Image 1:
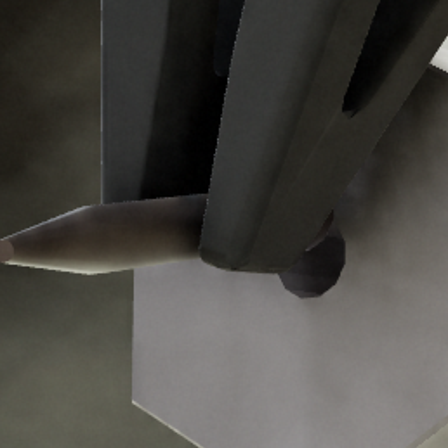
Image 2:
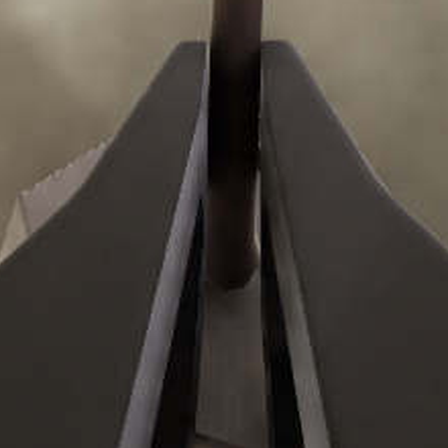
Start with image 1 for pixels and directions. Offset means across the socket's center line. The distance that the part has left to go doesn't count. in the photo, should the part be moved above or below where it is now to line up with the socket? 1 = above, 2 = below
2
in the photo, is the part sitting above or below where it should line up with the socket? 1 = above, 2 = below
1
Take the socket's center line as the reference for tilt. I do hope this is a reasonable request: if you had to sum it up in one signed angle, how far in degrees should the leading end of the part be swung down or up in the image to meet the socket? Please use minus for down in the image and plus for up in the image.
-7°
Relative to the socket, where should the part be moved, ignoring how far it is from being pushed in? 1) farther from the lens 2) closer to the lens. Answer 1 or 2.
1
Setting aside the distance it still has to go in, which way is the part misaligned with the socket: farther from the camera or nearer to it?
Nearer
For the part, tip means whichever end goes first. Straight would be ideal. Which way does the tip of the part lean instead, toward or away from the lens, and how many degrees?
Away from the lens, 15°
